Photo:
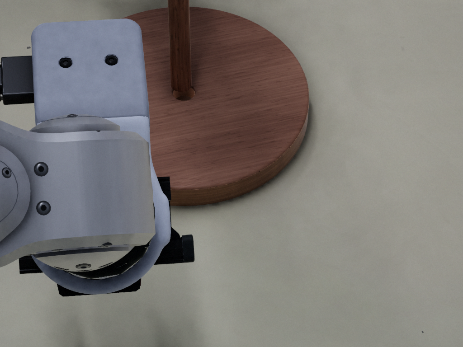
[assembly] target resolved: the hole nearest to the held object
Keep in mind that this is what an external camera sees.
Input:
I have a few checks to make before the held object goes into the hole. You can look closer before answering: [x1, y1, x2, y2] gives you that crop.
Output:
[140, 20, 240, 120]
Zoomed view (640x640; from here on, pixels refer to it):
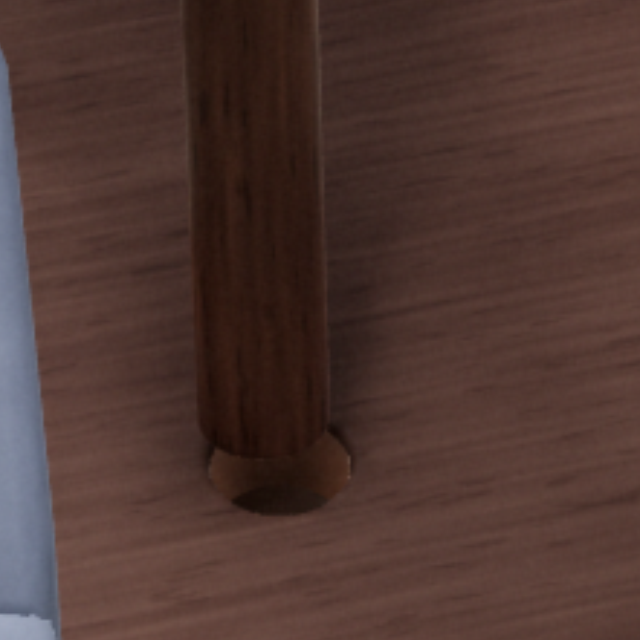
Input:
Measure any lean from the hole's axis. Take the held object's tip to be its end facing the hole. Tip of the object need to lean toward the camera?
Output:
No
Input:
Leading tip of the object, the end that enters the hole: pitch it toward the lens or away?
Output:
Away
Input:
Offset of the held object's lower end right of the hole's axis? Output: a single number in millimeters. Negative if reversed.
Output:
-1
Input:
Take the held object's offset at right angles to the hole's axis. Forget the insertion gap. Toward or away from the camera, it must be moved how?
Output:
Toward the camera
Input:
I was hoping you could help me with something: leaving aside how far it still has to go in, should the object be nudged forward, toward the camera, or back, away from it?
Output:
forward
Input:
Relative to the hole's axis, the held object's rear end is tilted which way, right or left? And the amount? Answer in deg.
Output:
1.3° left
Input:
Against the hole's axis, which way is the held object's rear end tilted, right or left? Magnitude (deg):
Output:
1.3° left
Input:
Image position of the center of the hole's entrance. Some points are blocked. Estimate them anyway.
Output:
(280, 460)
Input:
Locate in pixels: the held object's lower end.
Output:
(264, 423)
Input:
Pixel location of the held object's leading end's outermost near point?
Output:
(263, 463)
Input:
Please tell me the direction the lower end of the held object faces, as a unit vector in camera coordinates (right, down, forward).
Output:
[0.01, 0.77, 0.64]
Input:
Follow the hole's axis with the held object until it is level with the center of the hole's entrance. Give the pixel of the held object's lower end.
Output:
(264, 453)
